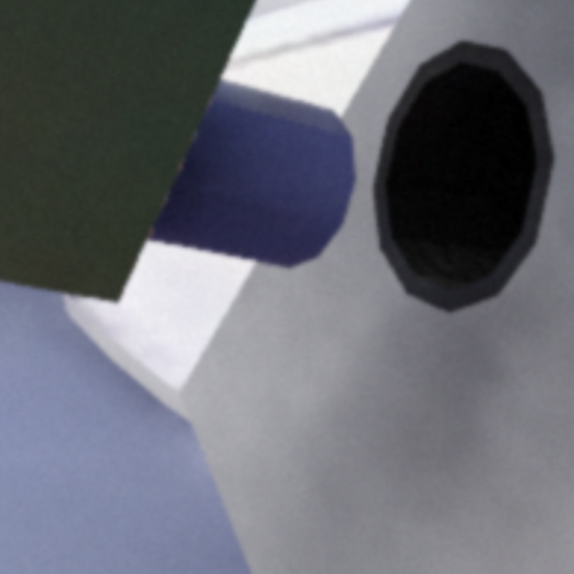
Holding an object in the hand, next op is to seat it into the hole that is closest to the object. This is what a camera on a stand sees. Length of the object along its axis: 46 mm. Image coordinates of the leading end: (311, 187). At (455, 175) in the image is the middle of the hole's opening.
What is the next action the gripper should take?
Tilt the object's tail end 3.9 degrees down in the image and 3.2 degrees away from the camera, pivoting on its leading end. Move the object 0.002 m up in the image and 0.004 m away from the camera. Then slide it straight in.
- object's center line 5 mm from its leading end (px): (252, 174)
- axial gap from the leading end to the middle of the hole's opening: 0.014 m
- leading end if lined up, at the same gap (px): (286, 151)
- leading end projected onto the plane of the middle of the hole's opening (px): (486, 211)
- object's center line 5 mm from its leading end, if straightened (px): (249, 179)
